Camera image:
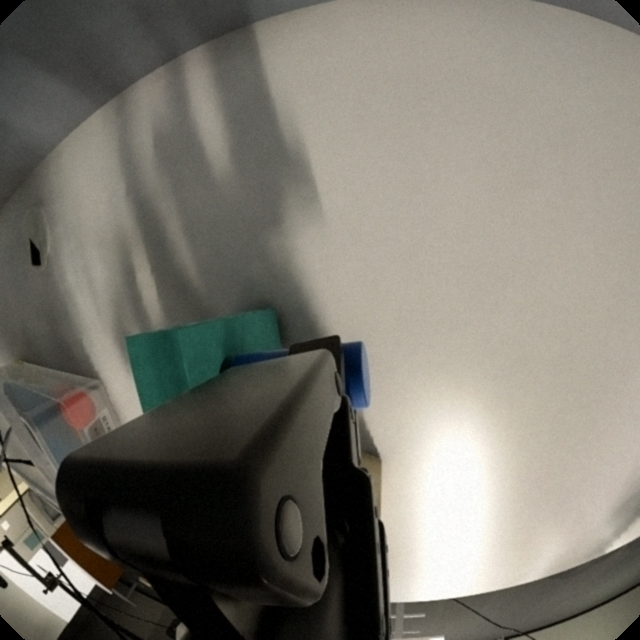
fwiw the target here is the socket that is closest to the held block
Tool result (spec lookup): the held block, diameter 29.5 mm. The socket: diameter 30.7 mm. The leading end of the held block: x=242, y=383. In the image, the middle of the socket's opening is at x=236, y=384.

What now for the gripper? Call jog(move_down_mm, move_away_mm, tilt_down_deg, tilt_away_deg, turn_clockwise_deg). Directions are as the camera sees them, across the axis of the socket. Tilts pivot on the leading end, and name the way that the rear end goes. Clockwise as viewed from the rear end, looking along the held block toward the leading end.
jog(0.1, -2.2, 0, 0, 0)
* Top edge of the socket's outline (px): x=234, y=353
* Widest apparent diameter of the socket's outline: 62 px
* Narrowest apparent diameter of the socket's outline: 32 px
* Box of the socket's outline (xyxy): [218, 353, 250, 415]
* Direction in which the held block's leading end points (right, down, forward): [-0.96, 0.13, 0.24]
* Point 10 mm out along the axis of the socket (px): x=254, y=383
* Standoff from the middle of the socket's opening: 2.6 mm
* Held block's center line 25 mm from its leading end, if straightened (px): x=290, y=380
